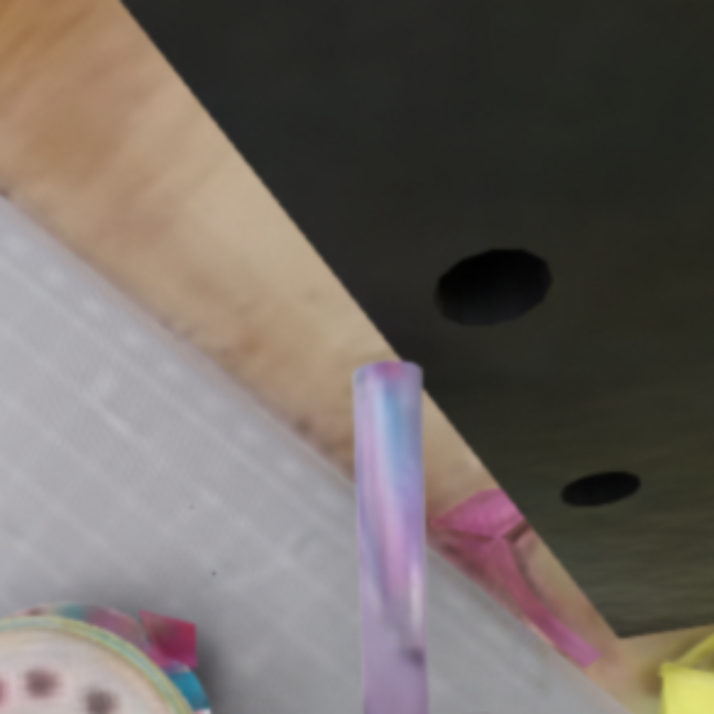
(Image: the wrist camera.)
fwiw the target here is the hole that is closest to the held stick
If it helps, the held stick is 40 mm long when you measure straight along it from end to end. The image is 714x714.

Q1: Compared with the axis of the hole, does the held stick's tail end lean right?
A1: No

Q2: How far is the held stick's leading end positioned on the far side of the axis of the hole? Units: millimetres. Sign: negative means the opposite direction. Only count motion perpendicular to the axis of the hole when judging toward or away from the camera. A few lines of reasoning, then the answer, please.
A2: Leading end at (387, 371), hole at (492, 289)
Gap along the axis ≈ 3.3 mm
Pushed straight in, it lands at (385, 333)
Its miss has a component of 33.2 px away from the camera
Scale that way ≈ 7.58 px/mm
Offset = 33.2 / 7.58 = 4.4 mm
Answer: +4.4

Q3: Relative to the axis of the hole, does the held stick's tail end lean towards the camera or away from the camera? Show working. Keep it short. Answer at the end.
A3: If it were straight, the held stick would be seen about 60° from end-on
It's seen about 71° from end-on
Its tail end leans 71 - 60 = 11° away from the camera, so its leading end points towards the camera
Answer: Away
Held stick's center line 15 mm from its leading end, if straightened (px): (394, 544)
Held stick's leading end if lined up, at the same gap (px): (494, 330)
